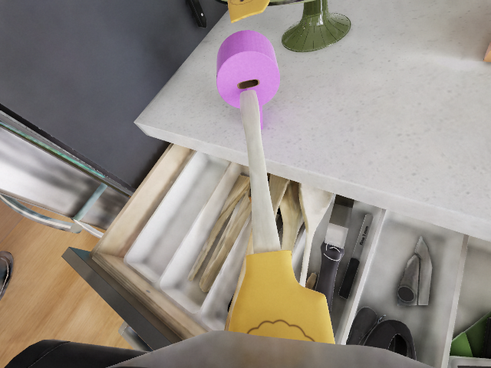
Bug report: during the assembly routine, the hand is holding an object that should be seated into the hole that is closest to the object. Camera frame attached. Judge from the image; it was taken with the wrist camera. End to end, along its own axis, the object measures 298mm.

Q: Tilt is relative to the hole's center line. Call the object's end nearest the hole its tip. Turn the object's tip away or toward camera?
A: toward

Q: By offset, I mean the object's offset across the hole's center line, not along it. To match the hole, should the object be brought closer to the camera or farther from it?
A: Closer

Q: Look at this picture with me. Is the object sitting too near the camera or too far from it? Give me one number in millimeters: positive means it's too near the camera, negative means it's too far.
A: -3 mm

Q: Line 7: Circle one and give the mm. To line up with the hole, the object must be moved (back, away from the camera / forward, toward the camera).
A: Forward, toward the camera, 3 mm

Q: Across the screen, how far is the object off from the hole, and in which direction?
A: 2 mm to the left
